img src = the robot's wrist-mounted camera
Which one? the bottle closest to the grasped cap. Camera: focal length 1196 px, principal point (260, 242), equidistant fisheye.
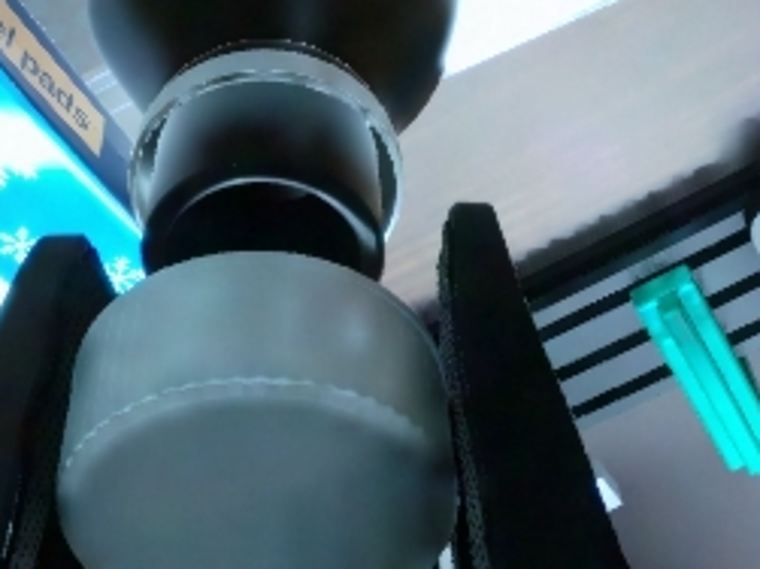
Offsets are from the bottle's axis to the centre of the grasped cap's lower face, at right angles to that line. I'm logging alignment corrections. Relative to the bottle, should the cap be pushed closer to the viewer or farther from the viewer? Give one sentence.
It should be pushed farther from the viewer.
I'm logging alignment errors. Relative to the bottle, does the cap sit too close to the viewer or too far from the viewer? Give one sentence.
It sits too close to the viewer.
